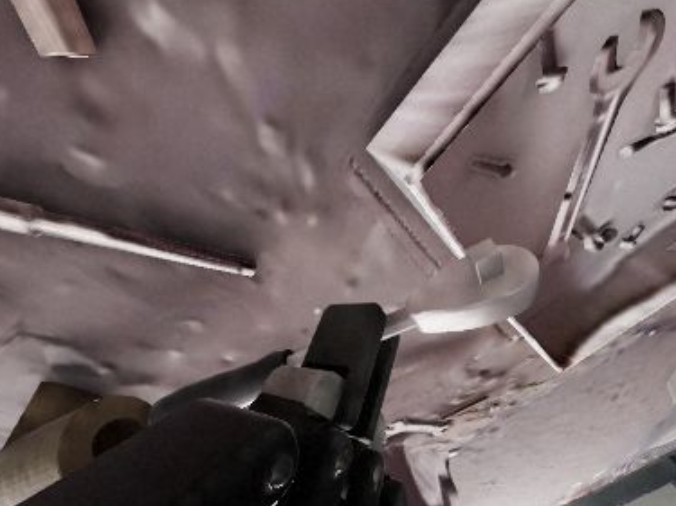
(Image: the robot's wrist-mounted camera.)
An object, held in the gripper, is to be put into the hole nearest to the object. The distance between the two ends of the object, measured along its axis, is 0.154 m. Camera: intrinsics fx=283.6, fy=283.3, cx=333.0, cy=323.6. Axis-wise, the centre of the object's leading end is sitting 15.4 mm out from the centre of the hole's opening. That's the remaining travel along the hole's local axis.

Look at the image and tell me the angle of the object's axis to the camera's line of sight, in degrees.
35

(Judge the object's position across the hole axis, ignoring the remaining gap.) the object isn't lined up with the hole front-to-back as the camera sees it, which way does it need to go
forward, toward the camera

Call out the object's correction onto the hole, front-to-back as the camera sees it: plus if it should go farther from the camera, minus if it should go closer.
-8 mm

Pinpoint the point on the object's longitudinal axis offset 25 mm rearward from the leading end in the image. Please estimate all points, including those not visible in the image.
[196, 404]

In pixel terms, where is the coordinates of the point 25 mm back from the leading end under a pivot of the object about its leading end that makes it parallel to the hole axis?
[197, 404]

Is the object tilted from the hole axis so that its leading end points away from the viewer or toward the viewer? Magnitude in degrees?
0°

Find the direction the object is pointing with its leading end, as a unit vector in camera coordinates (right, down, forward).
[-0.86, 0.38, 0.34]

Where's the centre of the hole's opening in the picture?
[121, 443]

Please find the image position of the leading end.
[158, 420]

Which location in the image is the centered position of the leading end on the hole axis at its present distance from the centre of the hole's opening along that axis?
[143, 435]

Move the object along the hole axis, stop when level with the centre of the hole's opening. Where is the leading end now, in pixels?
[136, 429]
